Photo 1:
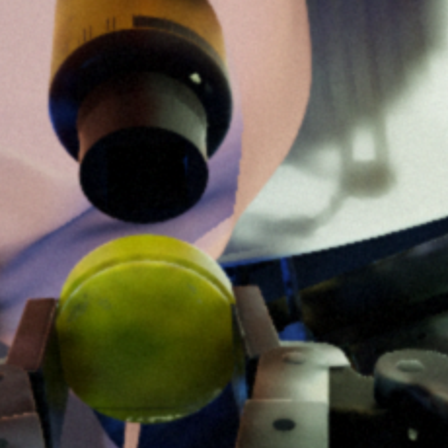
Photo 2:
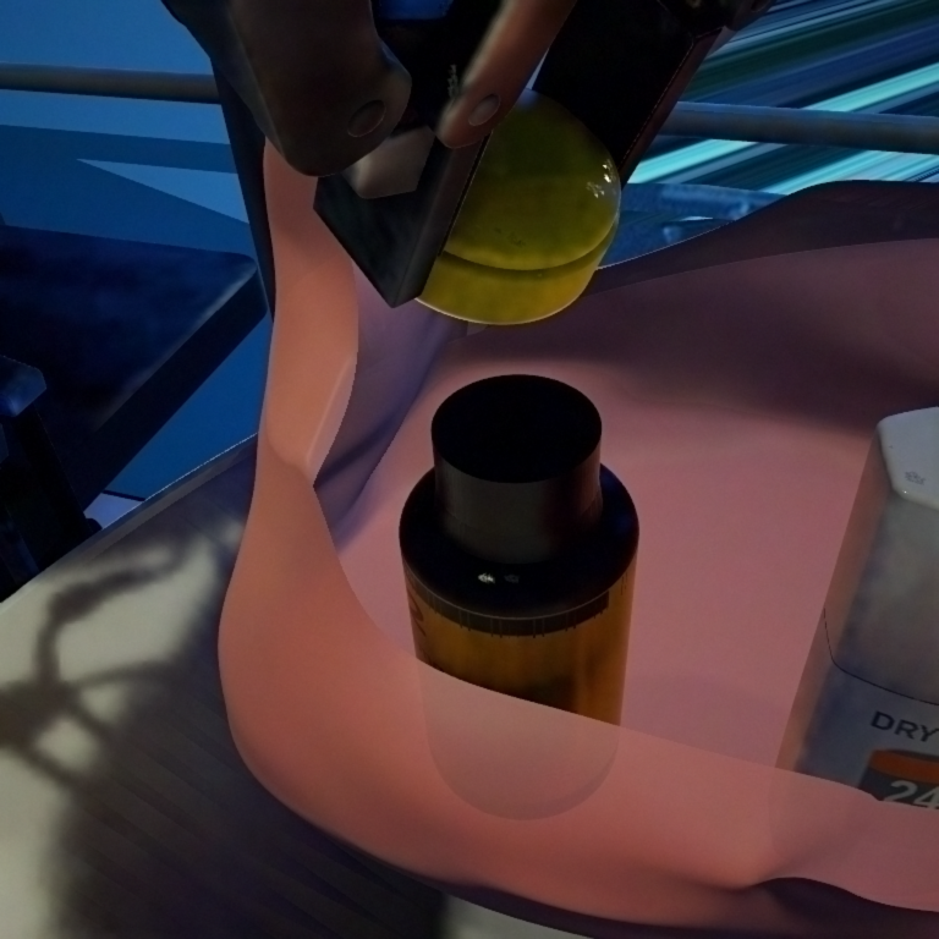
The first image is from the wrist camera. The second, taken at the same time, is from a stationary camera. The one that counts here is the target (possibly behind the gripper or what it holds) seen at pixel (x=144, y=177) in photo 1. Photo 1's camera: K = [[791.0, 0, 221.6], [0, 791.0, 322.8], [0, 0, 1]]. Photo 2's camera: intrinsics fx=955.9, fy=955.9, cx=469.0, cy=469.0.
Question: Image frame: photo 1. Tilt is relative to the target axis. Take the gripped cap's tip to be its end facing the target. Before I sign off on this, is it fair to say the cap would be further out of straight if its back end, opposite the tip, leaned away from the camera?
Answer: No
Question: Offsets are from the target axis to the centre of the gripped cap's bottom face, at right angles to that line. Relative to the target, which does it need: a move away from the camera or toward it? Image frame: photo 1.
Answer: toward
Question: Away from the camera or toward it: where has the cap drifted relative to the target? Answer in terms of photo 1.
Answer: Away from it
